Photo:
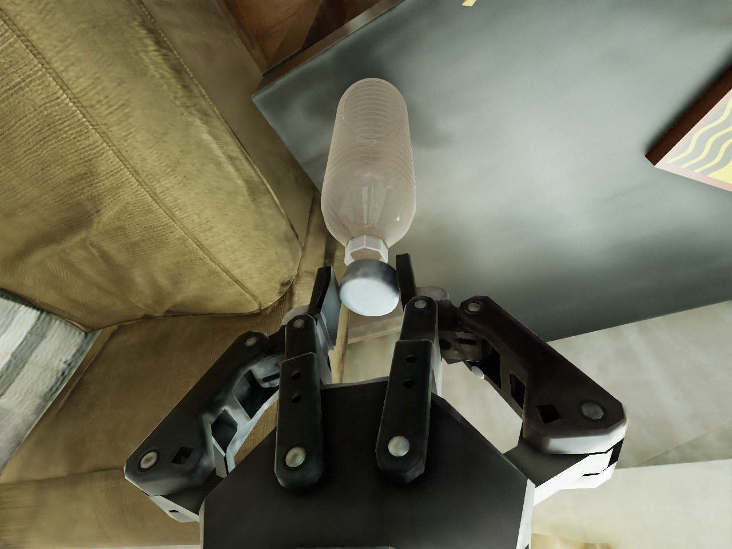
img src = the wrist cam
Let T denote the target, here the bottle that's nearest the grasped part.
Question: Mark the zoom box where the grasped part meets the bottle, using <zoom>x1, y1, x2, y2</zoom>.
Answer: <zoom>320, 170, 450, 300</zoom>
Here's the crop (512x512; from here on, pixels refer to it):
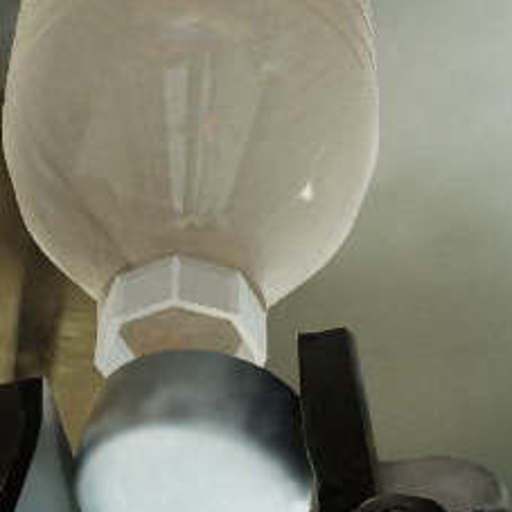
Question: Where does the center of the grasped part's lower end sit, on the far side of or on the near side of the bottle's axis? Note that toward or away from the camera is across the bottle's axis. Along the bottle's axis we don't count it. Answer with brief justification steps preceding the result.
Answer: Leading end at (204, 431), bottle at (180, 361)
Gap along the axis ≈ 19.9 mm
Pushed straight on, it lands at (205, 325)
Its miss has a component of 36.0 px to the near side
Scale that way ≈ 5.02 px/mm
Offset = 36.0 / 5.02 = 7.2 mm
=> near side
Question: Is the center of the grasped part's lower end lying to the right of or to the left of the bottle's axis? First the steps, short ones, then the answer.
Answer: Leading end at (204, 431), bottle at (180, 361)
Gap along the axis ≈ 19.9 mm
Pushed straight on, it lands at (205, 325)
Its miss has a component of 24.7 px right
Scale that way ≈ 7.07 px/mm
Offset = 24.7 / 7.07 = 3.5 mm
=> right
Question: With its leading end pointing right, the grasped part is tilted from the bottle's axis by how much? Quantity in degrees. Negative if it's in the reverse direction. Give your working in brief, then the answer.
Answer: Leading end at (204, 431)
10 mm back along its center line: (190, 488)
If it were straight, that would be at (203, 490)
The difference has a component of 13.2 px left
At about 7.98 px/mm, that's 13.2 / 7.98 = 1.7 mm
Its rear end leans asin(1.7 / 10) = 10° that way, so its leading end points right
=> +10
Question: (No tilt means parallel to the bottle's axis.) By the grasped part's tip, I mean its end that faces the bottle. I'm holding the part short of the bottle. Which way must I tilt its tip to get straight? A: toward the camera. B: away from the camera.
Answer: A
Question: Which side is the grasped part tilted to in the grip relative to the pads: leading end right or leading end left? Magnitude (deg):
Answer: right, 12°
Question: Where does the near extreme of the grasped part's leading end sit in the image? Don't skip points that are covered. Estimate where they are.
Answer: (207, 347)
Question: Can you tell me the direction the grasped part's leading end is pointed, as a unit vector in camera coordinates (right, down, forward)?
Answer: [0.19, -0.70, 0.69]
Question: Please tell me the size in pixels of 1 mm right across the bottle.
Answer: 7.0
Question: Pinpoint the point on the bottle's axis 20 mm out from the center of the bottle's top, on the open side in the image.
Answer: (176, 467)
